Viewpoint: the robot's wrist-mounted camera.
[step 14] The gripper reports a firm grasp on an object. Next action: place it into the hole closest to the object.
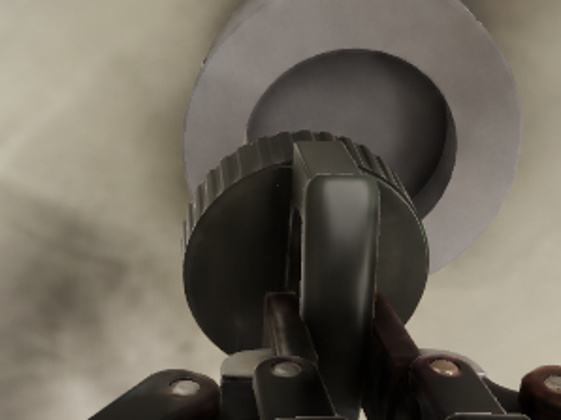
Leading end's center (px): (297, 242)
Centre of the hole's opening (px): (347, 157)
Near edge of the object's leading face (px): (288, 129)
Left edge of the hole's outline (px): (242, 164)
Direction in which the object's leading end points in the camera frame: [-0.06, -0.51, 0.86]
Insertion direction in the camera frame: [0.07, -0.55, 0.83]
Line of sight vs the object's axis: 28 deg
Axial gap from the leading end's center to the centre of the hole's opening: 37 mm
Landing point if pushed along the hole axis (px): (298, 189)
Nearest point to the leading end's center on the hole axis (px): (354, 207)
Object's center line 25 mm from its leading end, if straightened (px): (296, 287)
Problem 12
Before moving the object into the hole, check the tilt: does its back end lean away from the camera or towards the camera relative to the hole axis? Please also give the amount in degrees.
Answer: 1 deg towards
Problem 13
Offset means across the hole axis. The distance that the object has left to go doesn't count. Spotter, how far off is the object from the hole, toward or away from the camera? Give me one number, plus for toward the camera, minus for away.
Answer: -11 mm
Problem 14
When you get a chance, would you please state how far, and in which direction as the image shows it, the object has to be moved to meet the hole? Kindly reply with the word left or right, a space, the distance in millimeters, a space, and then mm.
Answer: right 17 mm
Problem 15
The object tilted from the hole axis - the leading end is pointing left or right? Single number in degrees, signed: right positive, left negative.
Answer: -8
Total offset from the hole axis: 20 mm
